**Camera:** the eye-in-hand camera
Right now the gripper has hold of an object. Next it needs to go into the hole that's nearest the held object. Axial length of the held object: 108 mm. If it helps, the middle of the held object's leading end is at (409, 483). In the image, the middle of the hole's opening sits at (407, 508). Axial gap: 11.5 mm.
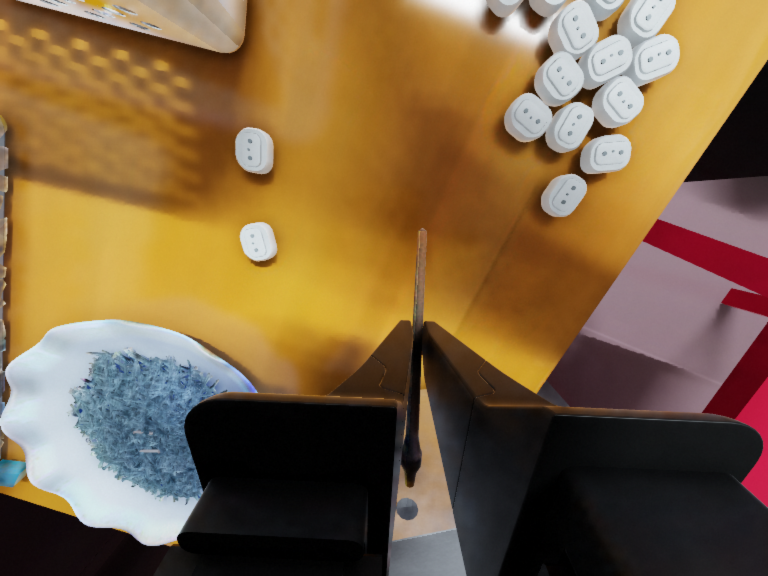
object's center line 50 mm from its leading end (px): (415, 377)
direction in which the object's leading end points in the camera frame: [-0.03, 0.98, 0.20]
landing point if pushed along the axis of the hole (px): (408, 503)
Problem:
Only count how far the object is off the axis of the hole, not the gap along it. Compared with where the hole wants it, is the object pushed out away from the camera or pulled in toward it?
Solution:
Pushed out
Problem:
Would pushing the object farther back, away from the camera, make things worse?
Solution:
Yes
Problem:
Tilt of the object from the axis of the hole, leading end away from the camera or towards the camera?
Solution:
towards
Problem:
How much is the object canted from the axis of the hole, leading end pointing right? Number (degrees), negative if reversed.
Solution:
1.1
